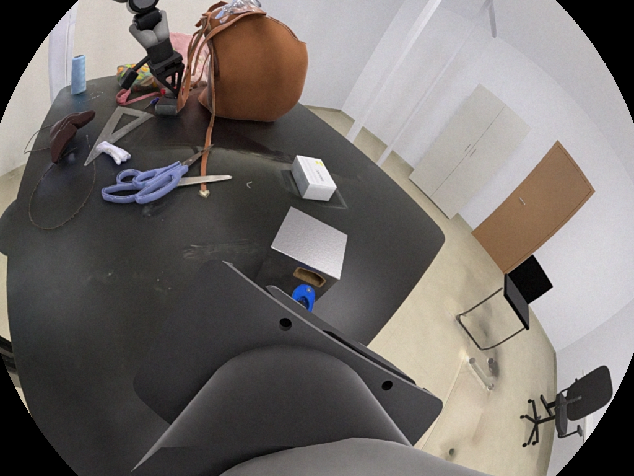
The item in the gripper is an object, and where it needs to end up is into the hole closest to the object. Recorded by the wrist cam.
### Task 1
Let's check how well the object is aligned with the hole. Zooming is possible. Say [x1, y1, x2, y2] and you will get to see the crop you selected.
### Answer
[260, 220, 360, 320]
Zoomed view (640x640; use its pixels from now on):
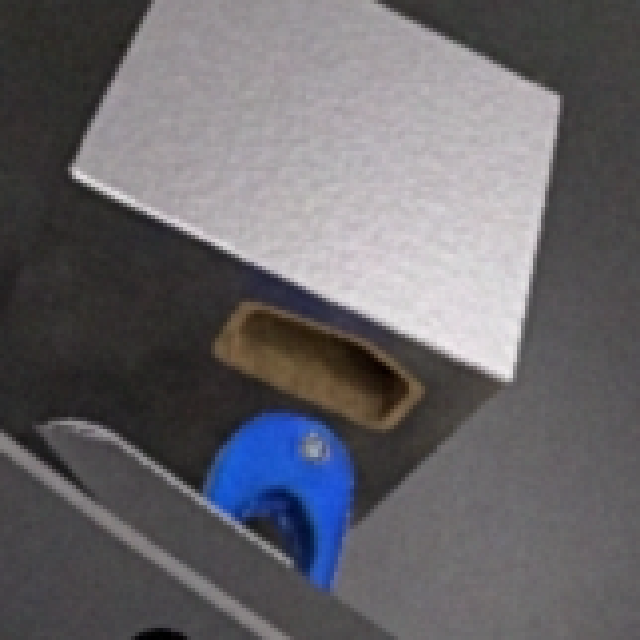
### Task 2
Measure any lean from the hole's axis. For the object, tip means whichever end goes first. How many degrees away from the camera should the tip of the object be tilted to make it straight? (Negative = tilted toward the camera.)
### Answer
5°
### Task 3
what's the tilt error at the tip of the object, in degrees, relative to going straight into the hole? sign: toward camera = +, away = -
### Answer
+5°
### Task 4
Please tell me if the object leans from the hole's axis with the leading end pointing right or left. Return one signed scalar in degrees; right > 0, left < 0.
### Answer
+1
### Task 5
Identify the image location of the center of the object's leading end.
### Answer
(300, 428)
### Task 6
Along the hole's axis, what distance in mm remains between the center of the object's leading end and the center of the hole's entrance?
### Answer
10.6 mm
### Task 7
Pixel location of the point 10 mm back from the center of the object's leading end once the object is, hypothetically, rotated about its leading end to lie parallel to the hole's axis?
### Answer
(282, 491)
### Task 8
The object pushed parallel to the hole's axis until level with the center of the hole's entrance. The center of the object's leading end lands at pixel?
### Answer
(319, 364)
